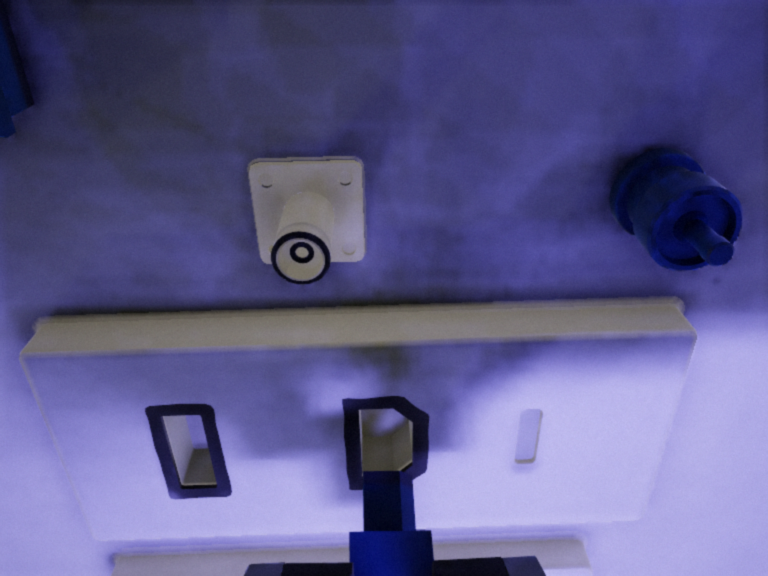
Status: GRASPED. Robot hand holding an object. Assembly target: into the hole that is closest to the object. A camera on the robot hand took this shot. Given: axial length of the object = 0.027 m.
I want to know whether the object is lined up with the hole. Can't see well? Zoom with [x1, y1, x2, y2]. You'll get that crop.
[200, 276, 500, 576]
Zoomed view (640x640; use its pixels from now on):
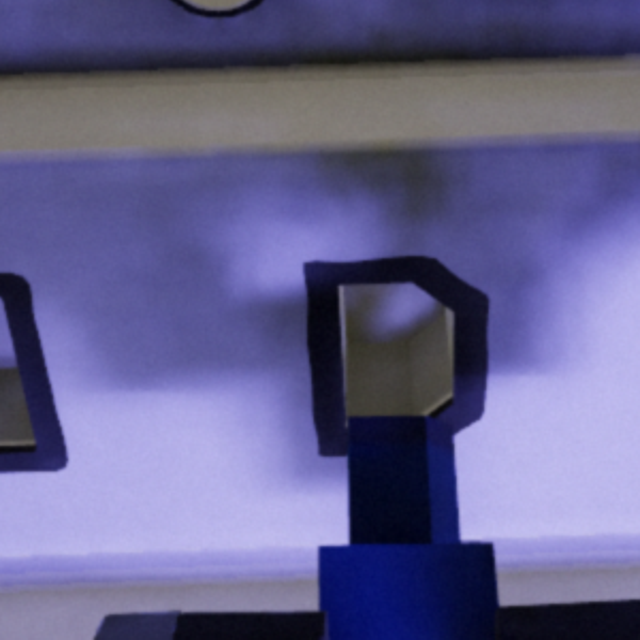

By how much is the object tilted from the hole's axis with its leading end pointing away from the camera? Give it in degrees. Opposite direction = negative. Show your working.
Leading end at (401, 456)
10 mm back along its center line: (406, 584)
If it were straight, that would be at (406, 562)
The difference has a component of 27.6 px farther from the camera
At about 8.42 px/mm, that's 27.6 / 8.42 = 3.3 mm
Its back end leans asin(3.3 / 10) = 19° that way, so its leading end points closer to the camera
So: -19
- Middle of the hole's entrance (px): (397, 361)
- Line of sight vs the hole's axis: 45°
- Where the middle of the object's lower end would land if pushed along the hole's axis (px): (397, 359)
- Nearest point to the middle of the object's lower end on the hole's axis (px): (402, 458)
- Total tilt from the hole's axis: 19°
